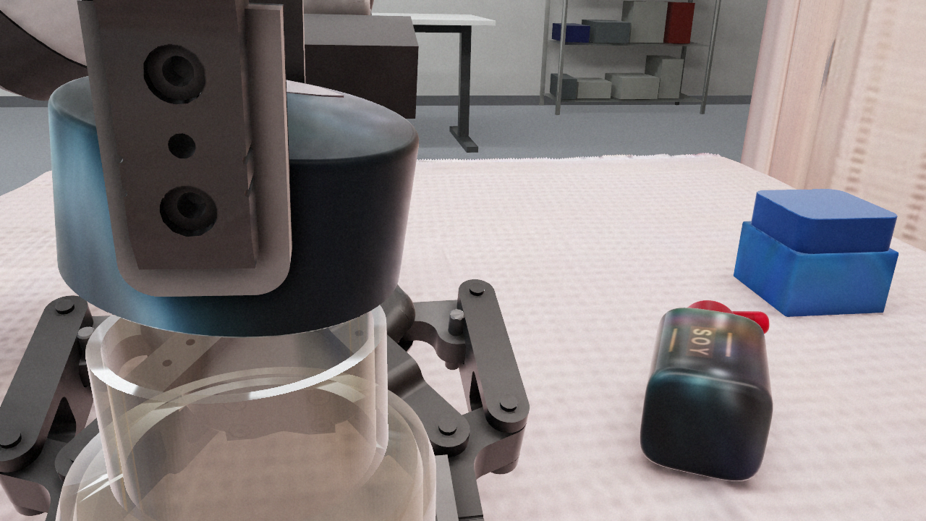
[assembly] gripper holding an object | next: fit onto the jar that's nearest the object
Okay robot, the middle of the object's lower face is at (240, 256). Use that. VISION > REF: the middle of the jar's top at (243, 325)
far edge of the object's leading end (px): (236, 200)
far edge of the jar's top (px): (239, 273)
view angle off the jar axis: 64°
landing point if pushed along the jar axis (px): (247, 326)

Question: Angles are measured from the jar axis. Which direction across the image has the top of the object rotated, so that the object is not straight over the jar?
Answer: Right

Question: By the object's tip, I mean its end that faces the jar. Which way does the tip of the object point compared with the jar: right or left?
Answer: Left

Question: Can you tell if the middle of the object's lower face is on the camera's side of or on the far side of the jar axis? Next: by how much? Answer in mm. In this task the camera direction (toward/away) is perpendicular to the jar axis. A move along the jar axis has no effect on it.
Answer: camera's side, 0.5 mm

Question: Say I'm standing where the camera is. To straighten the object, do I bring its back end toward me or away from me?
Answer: Away
